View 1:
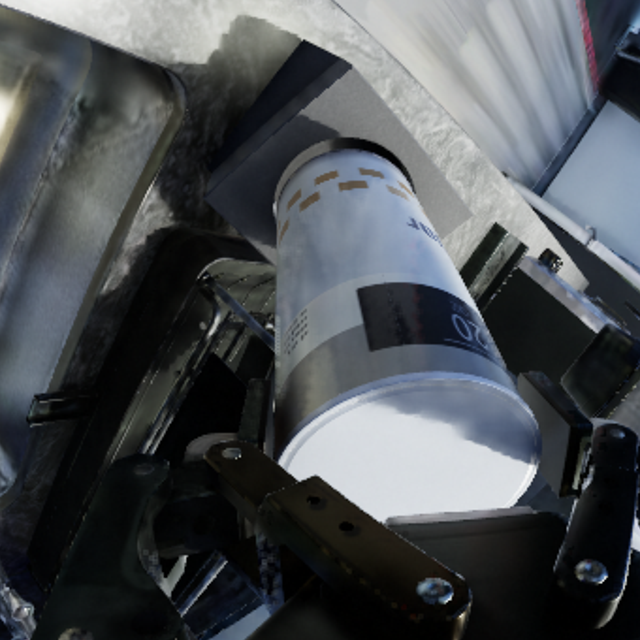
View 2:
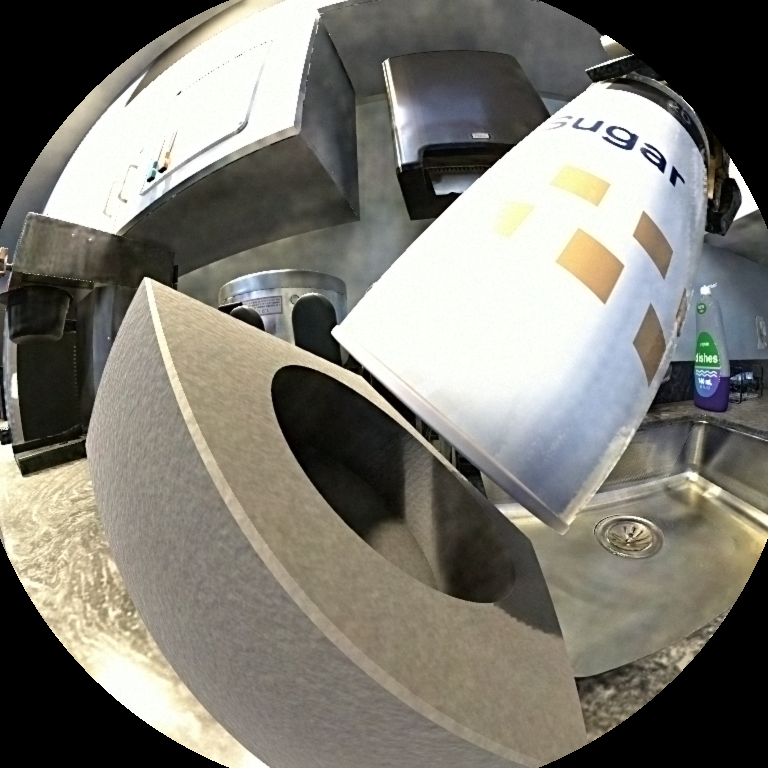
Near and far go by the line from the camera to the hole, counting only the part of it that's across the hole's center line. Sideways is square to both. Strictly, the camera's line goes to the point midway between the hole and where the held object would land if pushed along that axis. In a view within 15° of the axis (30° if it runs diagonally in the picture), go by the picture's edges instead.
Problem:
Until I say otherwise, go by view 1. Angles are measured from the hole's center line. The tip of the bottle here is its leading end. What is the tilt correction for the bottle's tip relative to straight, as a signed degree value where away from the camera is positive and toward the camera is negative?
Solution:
+2.9°

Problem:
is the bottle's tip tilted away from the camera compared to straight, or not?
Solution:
no

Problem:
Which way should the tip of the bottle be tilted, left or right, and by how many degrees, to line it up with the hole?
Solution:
Left, 1.6 degrees

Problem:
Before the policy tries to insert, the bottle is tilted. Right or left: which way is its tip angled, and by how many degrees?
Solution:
Right, 1.6 degrees

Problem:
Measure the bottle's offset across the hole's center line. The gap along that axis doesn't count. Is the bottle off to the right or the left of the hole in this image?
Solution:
The left
